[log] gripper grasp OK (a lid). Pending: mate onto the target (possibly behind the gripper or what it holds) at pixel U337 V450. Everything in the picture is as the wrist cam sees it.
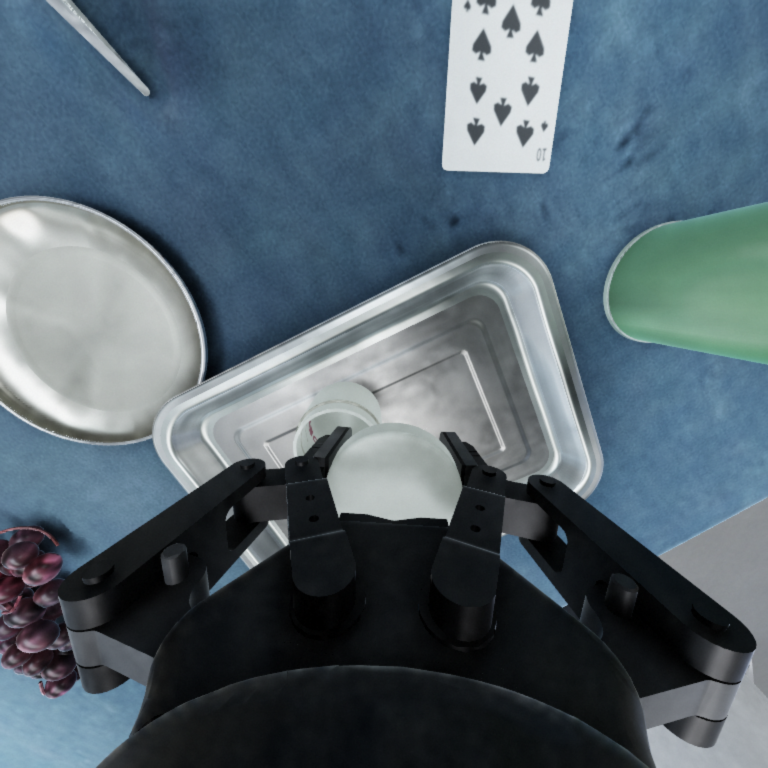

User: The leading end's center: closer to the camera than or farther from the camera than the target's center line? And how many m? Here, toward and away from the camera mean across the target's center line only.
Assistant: 0.004 m closer

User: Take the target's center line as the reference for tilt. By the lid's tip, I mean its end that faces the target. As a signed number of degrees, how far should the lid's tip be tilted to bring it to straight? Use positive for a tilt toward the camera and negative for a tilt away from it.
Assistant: +4°

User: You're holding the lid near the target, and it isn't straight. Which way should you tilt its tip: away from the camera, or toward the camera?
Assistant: toward

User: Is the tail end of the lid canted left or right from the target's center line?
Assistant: left

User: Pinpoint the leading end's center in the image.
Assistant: [393, 482]

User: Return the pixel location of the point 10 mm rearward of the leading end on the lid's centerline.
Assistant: [393, 496]

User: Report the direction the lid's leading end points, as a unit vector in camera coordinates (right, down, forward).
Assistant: [0.05, -0.23, 0.97]

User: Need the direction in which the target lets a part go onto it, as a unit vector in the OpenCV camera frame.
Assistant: [-0.03, -0.30, 0.95]

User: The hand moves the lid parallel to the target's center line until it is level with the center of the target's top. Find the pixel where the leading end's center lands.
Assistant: [390, 446]
